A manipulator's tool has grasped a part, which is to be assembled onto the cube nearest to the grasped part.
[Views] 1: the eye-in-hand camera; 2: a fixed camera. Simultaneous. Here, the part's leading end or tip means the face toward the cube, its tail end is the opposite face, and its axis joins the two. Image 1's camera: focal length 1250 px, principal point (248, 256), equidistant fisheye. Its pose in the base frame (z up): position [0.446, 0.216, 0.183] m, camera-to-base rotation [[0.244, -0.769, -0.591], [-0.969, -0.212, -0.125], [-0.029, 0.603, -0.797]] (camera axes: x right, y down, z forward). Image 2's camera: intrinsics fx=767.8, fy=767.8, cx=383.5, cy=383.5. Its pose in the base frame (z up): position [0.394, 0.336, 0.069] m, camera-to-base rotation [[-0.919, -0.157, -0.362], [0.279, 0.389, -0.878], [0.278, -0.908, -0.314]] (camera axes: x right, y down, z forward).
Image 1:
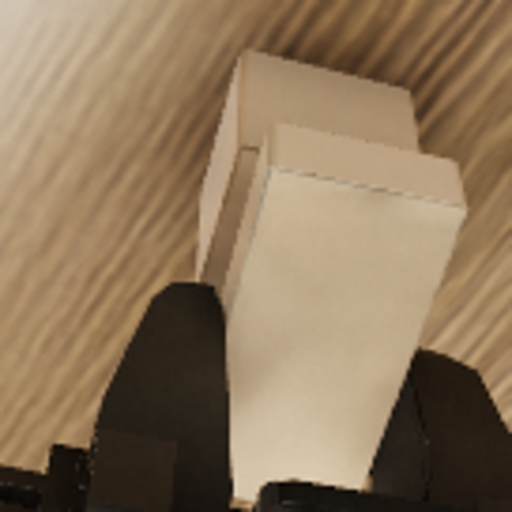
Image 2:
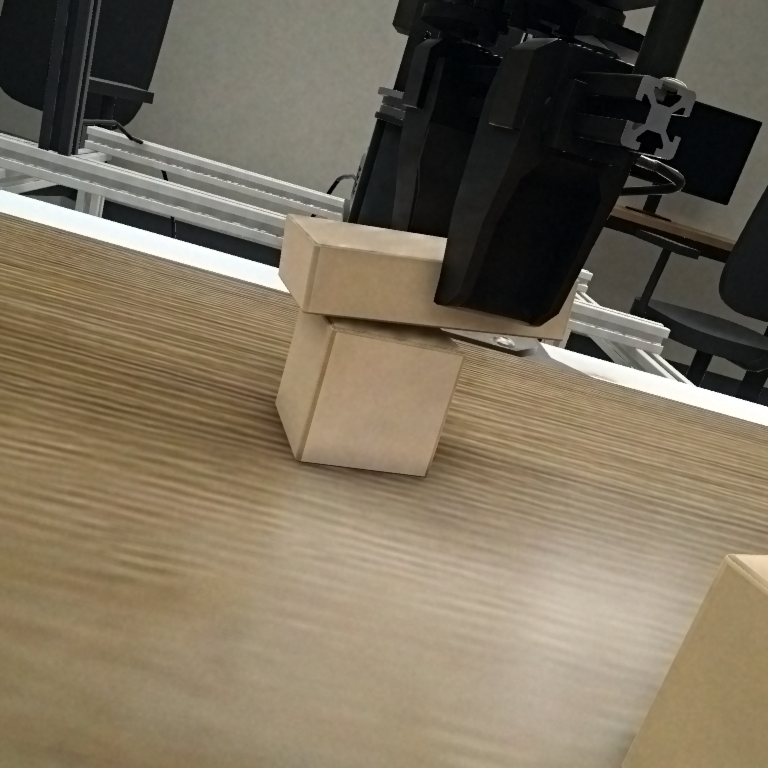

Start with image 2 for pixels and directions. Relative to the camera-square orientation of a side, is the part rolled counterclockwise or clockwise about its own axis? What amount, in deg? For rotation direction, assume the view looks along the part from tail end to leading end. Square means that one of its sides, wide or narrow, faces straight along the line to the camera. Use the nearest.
counterclockwise, 23°
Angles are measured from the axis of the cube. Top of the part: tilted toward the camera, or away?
Toward
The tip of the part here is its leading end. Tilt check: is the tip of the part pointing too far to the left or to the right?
right
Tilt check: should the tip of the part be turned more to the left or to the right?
left
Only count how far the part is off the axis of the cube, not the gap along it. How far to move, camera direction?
6 mm toward the camera.
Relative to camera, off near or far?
Far
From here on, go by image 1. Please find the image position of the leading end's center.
(311, 307)
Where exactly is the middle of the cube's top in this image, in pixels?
(307, 245)
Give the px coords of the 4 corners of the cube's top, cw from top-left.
(238, 142), (430, 187), (368, 338), (192, 300)
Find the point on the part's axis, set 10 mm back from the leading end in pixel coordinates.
(314, 345)
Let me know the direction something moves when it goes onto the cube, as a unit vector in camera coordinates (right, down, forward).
[0.03, -0.60, 0.80]
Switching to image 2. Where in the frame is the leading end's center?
(420, 308)
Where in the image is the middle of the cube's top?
(383, 318)
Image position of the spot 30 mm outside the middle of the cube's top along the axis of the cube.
(423, 182)
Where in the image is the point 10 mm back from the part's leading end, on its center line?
(430, 265)
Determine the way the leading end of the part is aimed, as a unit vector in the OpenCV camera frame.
[-0.20, 0.92, 0.34]
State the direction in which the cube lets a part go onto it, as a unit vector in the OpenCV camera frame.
[-0.28, 0.91, 0.31]
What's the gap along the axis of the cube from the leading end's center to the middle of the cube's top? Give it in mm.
3 mm
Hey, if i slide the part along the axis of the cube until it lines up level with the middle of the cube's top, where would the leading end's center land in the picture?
(416, 321)
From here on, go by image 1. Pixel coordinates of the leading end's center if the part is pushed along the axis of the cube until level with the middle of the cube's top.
(311, 295)
